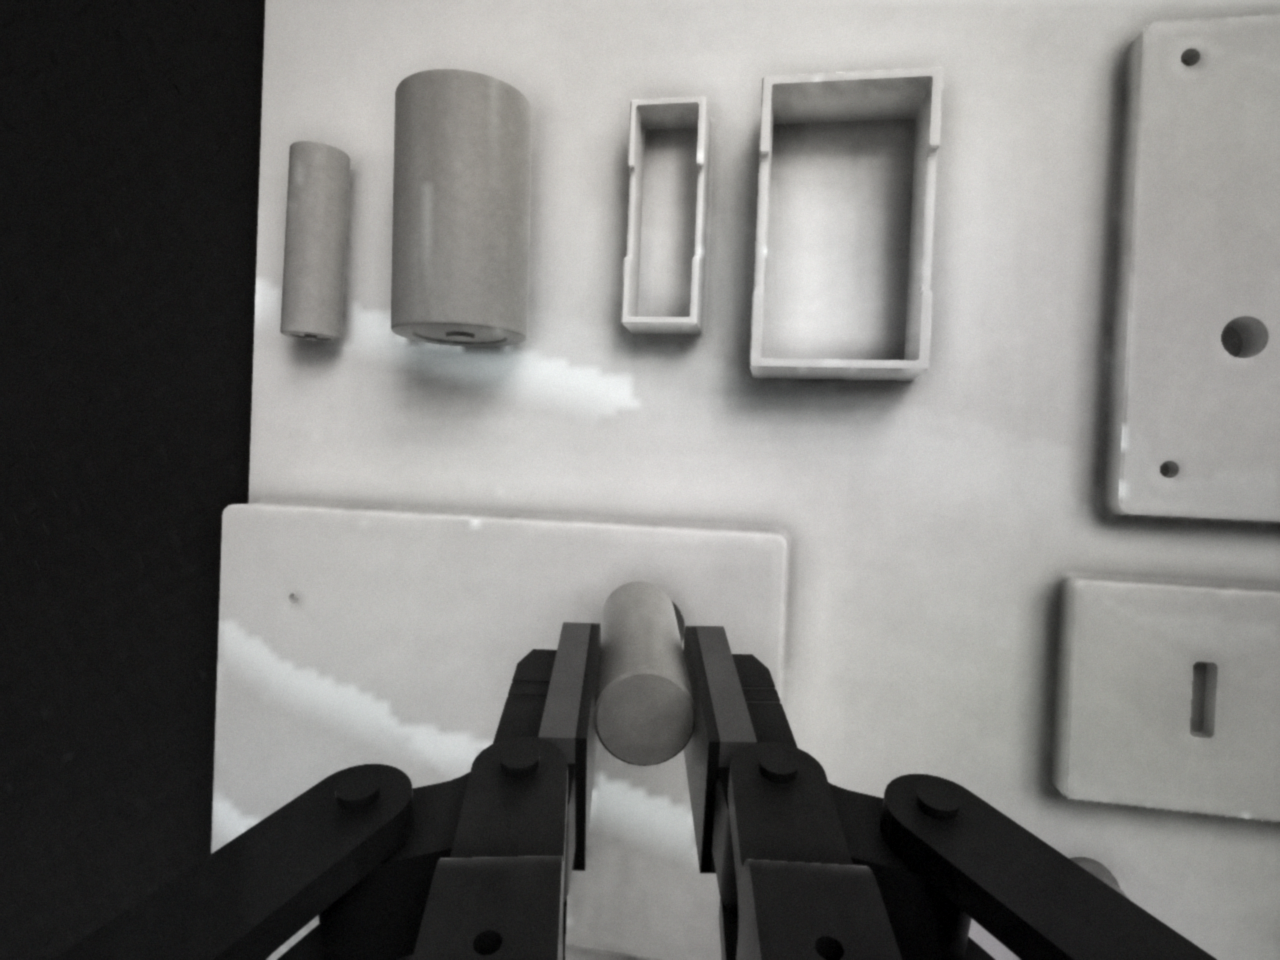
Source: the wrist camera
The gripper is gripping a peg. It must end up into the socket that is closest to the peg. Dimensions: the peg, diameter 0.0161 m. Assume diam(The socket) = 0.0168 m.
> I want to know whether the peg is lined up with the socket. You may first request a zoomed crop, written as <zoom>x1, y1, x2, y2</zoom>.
<zoom>490, 520, 750, 780</zoom>
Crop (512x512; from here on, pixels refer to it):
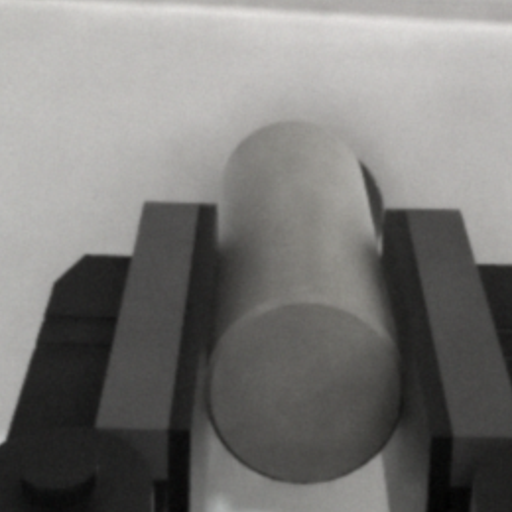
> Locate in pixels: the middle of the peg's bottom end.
[292, 188]
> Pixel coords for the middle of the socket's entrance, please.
[314, 212]
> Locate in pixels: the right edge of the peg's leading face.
[363, 186]
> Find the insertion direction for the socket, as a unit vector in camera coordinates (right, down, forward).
[0.18, -0.01, 0.98]
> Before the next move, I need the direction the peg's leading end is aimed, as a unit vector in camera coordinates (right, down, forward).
[-0.02, -0.15, 0.99]
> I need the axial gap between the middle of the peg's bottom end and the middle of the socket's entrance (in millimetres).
16 mm
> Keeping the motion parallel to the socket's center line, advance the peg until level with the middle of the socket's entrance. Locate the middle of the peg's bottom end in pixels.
[315, 165]
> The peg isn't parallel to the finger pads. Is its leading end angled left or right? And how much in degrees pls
0°
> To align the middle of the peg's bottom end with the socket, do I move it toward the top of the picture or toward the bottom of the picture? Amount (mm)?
Down, 6 mm
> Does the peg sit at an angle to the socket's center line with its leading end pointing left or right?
Left
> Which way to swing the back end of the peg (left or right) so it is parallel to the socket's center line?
Left
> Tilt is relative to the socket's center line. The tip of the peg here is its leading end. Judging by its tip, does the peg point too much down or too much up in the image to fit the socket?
up
